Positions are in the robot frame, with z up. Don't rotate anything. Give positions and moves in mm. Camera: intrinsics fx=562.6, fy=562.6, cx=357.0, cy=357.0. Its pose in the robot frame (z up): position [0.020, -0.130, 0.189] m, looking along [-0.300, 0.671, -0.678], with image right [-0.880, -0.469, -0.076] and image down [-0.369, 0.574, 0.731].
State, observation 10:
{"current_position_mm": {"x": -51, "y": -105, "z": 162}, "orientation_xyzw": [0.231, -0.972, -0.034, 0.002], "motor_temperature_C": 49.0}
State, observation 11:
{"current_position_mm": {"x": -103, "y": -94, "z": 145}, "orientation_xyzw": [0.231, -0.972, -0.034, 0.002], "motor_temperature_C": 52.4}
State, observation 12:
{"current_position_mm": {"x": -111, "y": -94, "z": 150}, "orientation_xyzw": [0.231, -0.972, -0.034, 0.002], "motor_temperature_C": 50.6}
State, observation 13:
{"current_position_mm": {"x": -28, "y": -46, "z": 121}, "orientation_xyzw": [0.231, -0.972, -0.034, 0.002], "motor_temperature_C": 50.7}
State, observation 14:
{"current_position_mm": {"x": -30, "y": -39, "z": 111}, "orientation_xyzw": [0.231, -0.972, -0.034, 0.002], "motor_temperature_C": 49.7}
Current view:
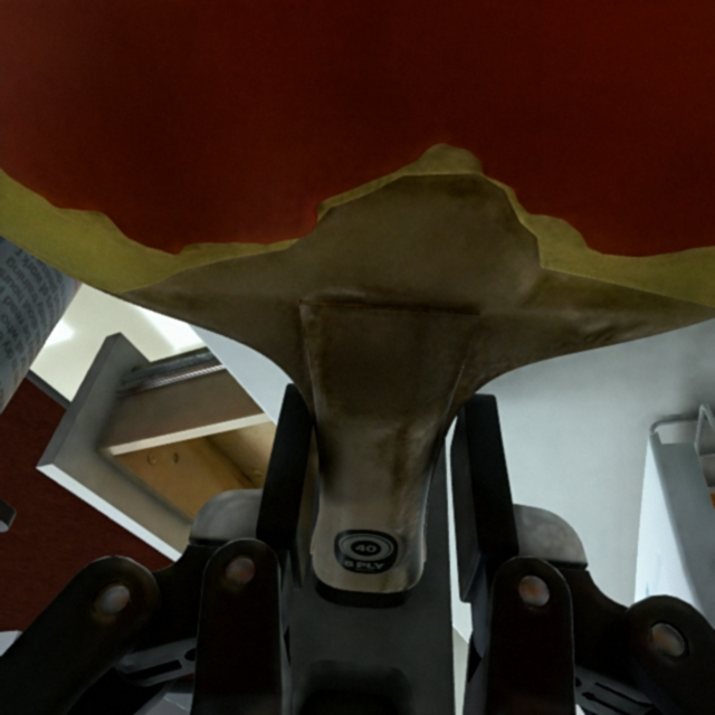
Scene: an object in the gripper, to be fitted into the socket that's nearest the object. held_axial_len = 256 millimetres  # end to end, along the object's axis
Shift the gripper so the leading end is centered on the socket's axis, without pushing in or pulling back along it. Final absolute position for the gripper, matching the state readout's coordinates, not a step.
{"x": -30, "y": -39, "z": 107}
